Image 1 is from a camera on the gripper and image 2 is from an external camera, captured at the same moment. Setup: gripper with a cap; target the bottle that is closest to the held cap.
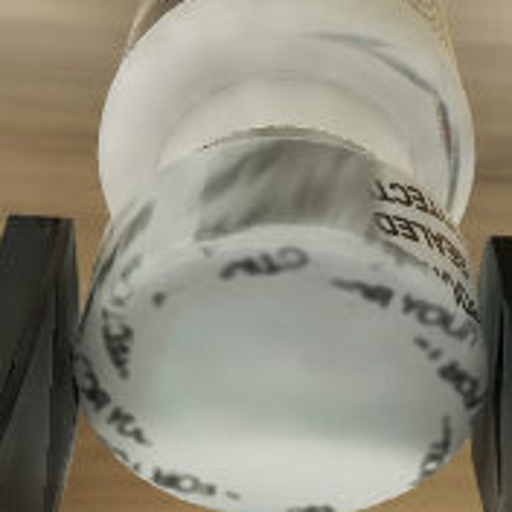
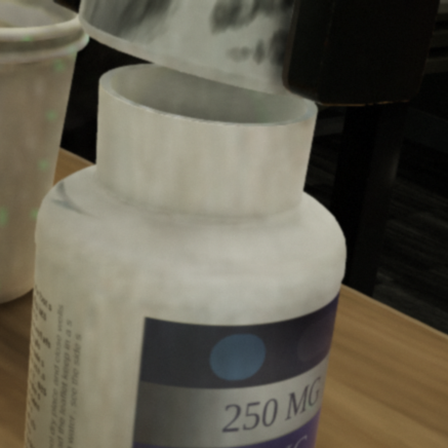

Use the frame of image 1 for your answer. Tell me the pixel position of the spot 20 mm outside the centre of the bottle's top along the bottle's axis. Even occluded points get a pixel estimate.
(277, 366)
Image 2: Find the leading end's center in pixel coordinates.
(213, 63)
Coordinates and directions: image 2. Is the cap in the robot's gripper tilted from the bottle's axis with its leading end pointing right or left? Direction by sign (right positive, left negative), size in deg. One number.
-7
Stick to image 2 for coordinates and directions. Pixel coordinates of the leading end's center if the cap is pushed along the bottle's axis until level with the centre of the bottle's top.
(210, 92)
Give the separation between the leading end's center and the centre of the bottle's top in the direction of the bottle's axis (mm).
4
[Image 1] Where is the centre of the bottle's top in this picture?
(282, 255)
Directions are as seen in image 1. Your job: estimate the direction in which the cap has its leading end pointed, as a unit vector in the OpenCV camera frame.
[0.02, -0.59, 0.80]
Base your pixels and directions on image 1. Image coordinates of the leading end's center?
(283, 278)
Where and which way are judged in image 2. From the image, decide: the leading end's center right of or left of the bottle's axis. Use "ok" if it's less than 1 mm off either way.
ok
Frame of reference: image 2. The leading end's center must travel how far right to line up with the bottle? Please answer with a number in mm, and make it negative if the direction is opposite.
0
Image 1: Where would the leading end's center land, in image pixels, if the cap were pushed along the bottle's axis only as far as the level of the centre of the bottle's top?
(284, 257)
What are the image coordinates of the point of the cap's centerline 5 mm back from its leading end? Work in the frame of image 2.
(221, 28)
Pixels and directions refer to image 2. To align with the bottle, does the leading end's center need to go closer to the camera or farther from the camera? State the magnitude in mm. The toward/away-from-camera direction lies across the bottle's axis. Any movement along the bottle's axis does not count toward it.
0 mm
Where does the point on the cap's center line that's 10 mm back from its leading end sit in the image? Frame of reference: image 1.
(280, 345)
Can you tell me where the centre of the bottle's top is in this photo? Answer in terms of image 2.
(209, 92)
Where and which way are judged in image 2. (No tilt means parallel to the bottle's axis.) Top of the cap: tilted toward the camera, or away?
Away
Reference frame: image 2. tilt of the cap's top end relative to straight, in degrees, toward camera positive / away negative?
-7°
